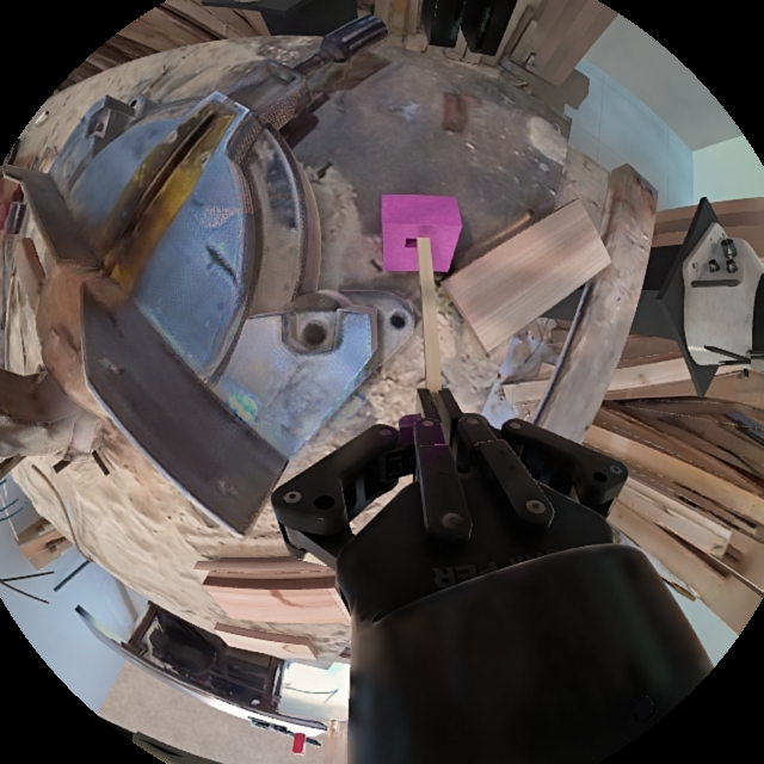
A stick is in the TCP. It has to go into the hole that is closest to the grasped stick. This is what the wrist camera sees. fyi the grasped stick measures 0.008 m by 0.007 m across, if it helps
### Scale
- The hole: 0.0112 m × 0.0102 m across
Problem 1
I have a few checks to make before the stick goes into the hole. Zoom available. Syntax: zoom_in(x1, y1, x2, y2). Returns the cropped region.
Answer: zoom_in(350, 190, 470, 310)
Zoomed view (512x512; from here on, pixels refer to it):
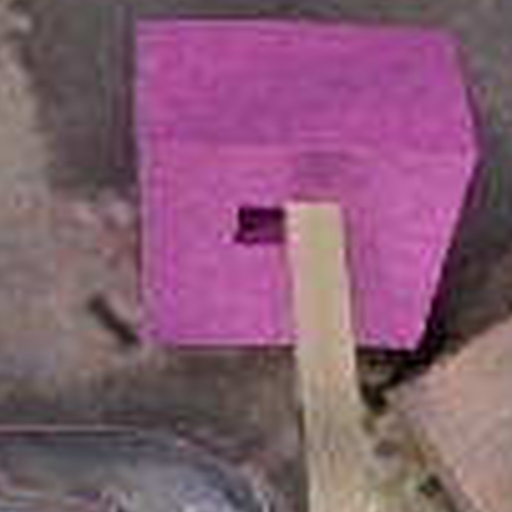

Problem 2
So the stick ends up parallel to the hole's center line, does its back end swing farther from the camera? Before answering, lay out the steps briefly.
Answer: If it were straight, the stick would be seen about 50° from end-on
It's seen about 55° from end-on
Its back end leans 55 - 50 = 5° farther from the camera, so its leading end points closer to the camera
=> No

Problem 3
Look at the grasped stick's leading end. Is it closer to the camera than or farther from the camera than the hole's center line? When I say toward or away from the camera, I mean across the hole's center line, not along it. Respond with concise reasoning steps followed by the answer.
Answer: Leading end at (310, 215), hole at (270, 227)
Gap along the axis ≈ 7.9 mm
Pushed straight in, it lands at (306, 178)
Its miss has a component of 45.4 px closer to the camera
Scale that way ≈ 3.94 px/mm
Offset = 45.4 / 3.94 = 11.5 mm
=> Closer

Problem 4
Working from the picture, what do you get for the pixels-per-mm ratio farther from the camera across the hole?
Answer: 3.8

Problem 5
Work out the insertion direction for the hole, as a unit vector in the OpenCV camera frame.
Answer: [-0.01, -0.97, 0.24]

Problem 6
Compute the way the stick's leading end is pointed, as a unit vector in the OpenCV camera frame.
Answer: [-0.02, -0.99, 0.14]

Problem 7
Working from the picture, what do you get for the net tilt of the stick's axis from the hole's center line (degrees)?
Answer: 6°
